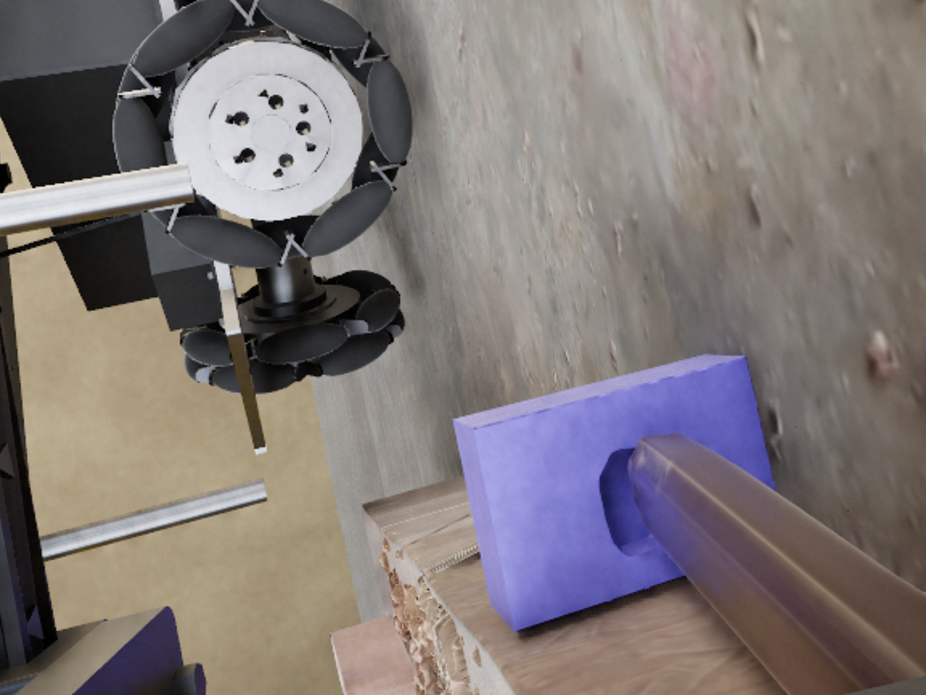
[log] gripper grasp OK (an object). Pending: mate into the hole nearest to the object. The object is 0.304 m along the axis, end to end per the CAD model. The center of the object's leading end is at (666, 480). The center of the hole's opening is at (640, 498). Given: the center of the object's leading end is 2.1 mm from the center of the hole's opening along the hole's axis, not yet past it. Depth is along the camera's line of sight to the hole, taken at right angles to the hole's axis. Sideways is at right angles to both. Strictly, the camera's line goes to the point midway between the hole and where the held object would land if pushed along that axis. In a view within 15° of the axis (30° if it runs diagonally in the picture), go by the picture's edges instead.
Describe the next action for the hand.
Swing the object's tail end 5° toward the top of the picture and 8° further from the camera, pivoting on its leading end. Shift the object 7.4 mm toward the bottom of the picture and 5.1 mm nearer to the camera. Then push it straight in.
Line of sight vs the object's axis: 14°
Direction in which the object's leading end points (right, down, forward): [-0.17, 0.09, 0.98]
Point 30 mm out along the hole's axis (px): (675, 513)
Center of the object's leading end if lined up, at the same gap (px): (642, 499)
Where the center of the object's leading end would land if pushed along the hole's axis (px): (664, 480)
